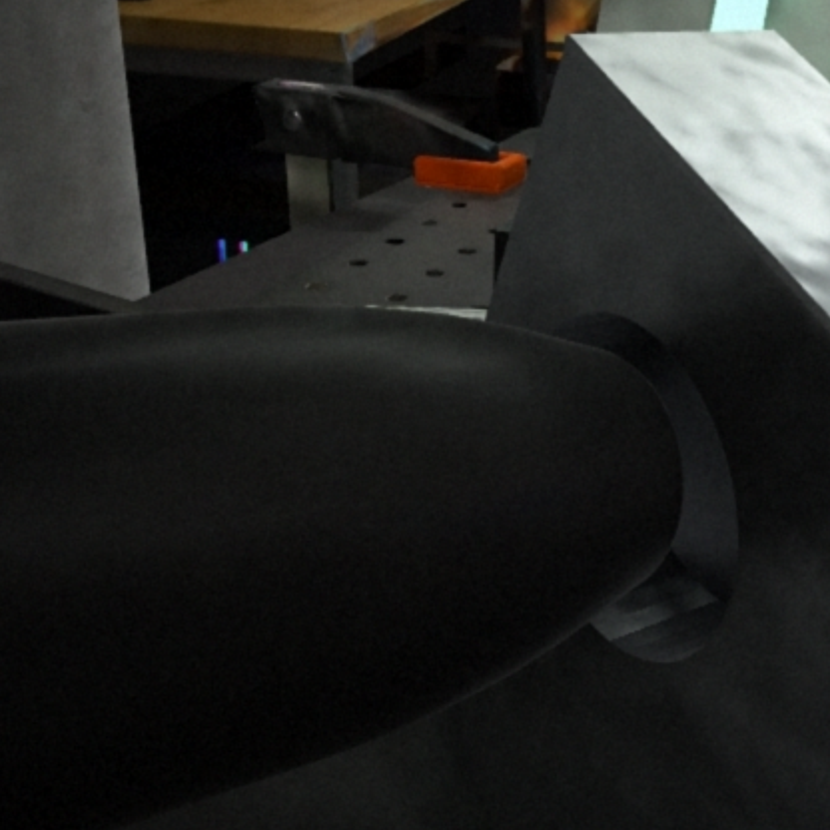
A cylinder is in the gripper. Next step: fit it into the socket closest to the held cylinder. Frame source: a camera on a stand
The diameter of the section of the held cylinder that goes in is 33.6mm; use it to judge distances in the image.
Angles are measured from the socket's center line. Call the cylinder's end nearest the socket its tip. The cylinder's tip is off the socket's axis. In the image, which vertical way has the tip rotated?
Down
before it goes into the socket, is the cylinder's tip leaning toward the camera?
no
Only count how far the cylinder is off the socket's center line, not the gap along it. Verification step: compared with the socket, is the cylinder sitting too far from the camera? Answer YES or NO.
NO
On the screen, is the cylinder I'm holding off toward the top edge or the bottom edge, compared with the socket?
top
